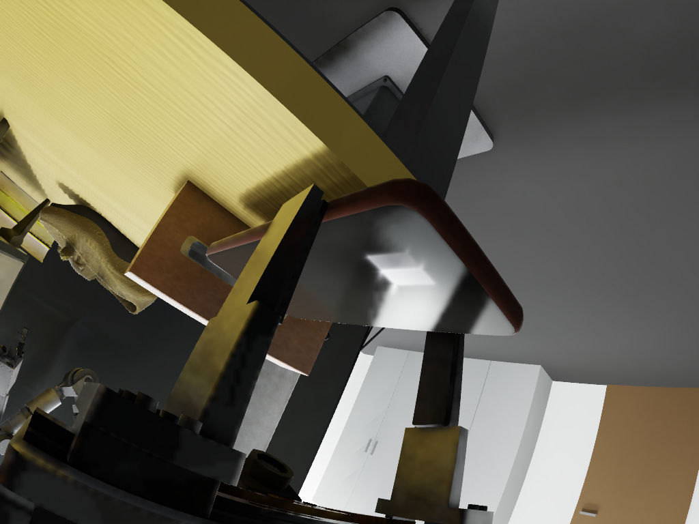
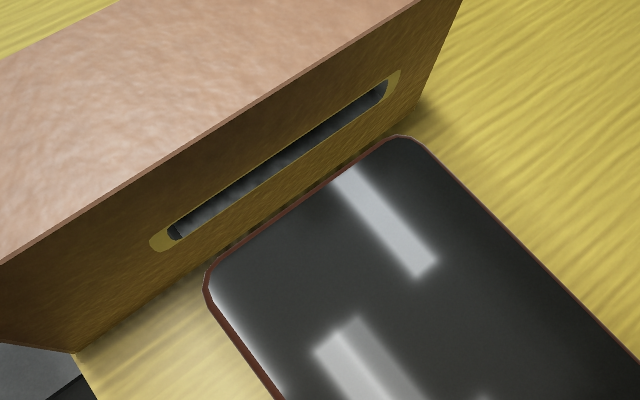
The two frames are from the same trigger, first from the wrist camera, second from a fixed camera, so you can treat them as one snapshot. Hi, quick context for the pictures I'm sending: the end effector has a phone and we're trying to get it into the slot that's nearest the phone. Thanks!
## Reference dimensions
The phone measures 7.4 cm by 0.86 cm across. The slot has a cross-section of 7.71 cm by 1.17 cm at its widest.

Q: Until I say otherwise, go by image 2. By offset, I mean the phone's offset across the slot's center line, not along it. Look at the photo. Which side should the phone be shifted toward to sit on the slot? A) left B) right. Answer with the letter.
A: B
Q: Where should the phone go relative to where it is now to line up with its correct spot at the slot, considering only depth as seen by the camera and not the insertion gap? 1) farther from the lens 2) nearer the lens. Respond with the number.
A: 1
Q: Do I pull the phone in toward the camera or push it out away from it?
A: Push it out away from the camera, 1.6 mm.
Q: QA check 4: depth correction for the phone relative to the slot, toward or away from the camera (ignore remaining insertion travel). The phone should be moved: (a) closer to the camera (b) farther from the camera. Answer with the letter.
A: b
